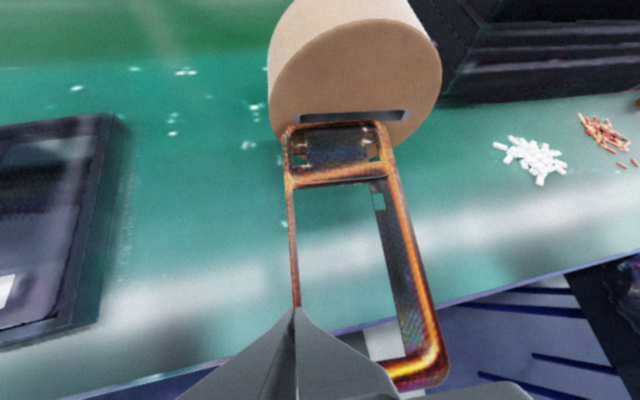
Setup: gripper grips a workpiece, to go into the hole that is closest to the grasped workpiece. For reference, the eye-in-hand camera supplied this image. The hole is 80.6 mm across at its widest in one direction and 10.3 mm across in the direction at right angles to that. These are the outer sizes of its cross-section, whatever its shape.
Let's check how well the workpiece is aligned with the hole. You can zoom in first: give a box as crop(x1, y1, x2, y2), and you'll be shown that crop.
crop(150, 0, 520, 370)
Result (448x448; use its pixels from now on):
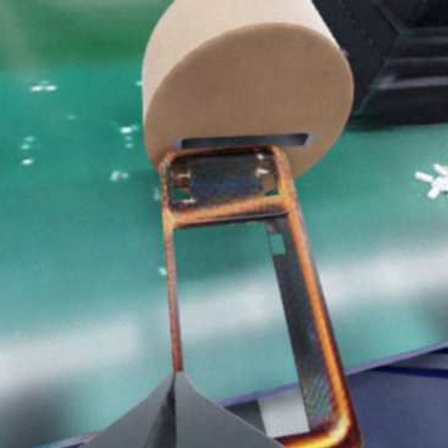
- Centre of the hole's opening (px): (245, 142)
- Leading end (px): (221, 150)
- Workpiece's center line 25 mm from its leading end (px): (227, 184)
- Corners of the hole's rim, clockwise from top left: (181, 138), (310, 132), (303, 145), (181, 151)
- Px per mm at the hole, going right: 1.6
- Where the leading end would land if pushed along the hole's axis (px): (221, 150)
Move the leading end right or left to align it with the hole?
Right
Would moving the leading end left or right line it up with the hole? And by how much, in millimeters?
16 mm right
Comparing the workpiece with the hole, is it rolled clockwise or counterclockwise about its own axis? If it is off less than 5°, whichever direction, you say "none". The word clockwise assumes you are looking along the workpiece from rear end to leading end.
none
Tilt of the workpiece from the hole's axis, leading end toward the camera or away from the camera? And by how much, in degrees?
5° toward
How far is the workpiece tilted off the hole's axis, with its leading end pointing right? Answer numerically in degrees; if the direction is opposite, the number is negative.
2
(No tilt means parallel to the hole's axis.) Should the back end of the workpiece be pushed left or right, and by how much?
Right, 2°
